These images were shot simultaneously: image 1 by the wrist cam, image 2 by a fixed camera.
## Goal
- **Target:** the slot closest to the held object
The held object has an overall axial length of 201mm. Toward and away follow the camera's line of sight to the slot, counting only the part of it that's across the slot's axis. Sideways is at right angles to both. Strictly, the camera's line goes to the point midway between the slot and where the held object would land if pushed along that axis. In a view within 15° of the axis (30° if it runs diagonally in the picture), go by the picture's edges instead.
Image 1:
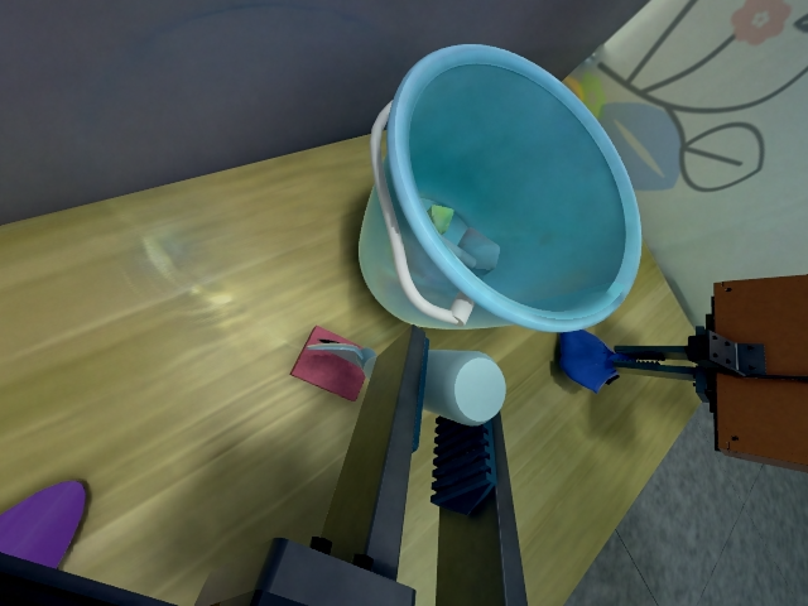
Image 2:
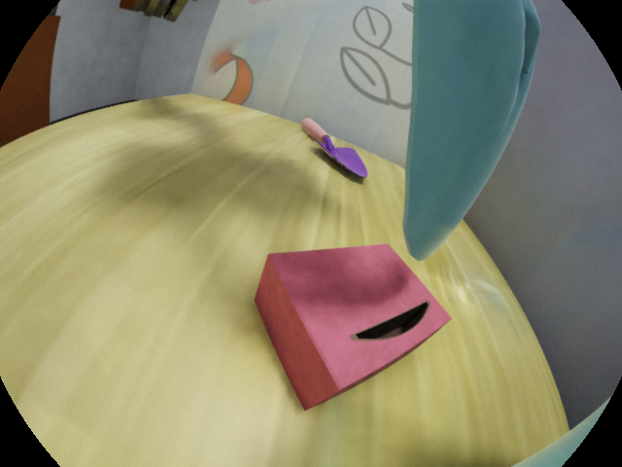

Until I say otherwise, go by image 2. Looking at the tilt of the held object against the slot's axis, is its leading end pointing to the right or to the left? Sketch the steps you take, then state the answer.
Leading end at (421, 258)
50 mm back along its center line: (496, 106)
If it were straight, that would be at (508, 114)
The difference has a component of 14.1 px to the left
At about 3.74 px/mm, that's 14.1 / 3.74 = 3.8 mm
Its tail end leans asin(3.8 / 50) = 4° that way, so its leading end points to the right
So: Right

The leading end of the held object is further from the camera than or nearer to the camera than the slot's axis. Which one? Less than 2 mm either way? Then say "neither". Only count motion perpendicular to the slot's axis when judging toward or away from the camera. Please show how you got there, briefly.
Image 2: leading end at (421, 258), slot at (403, 323)
Image 1: leading end at (339, 355), slot at (340, 347)
Let g be the gap along the axis, d the offset away from image 2's camera, and s the offset to the right in image 2
s ≈ -9.7 mm
In image 2 it looks 17.7 mm out along the axis: 0.79 g + 0.62 d + 0.05 s = 17.7
In image 1 it looks -3.7 mm out along the axis: 0.22 g - 0.82 d + 0.52 s = -3.7
Solving: g = 20.1 mm, d = 3.7 mm
So: Further

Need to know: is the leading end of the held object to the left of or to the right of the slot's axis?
Left
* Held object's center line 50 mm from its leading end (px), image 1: (354, 356)
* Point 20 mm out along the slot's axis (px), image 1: (345, 345)
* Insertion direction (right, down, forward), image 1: [-0.38, 0.21, 0.90]
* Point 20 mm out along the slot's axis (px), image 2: (440, 284)
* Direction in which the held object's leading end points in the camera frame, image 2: [-0.27, 0.81, 0.52]
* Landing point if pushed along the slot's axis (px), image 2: (388, 299)
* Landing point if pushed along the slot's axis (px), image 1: (334, 357)
